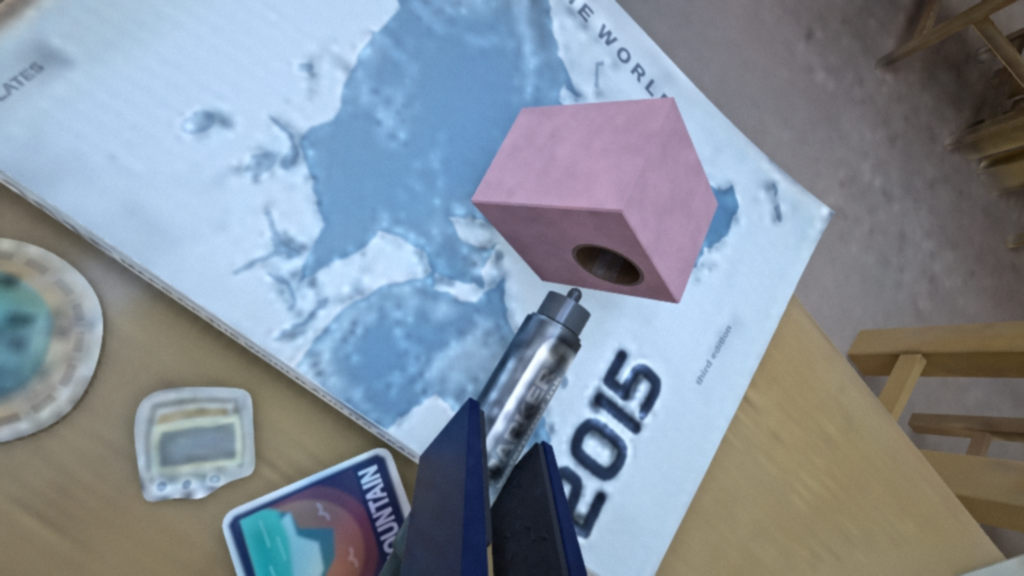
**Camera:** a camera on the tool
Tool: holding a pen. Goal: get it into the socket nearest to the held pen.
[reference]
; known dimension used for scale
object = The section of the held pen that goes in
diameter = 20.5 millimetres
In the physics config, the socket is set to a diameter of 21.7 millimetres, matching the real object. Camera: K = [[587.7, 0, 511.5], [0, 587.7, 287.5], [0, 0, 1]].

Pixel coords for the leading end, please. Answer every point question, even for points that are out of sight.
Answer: (578, 288)
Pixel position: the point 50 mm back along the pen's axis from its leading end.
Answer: (500, 422)
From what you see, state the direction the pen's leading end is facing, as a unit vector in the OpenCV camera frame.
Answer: [0.51, -0.84, 0.17]
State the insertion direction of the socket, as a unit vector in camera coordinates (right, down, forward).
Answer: [0.42, -0.85, 0.31]
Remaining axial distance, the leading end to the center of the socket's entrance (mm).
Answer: 8 mm
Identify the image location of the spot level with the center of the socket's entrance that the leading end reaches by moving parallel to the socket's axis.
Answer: (587, 268)
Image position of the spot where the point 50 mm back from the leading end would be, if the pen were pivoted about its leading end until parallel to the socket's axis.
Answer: (514, 428)
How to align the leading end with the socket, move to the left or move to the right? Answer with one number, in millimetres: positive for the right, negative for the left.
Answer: 5
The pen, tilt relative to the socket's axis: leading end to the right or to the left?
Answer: right
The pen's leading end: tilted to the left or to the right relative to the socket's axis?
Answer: right
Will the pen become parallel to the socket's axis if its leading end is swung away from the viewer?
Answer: yes
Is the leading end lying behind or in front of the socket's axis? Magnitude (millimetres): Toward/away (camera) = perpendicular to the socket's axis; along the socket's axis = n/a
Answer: behind, 9 mm
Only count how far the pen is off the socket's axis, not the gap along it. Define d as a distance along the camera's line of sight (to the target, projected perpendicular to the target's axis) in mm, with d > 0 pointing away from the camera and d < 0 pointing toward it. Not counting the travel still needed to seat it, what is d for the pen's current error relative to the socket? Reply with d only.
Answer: 9
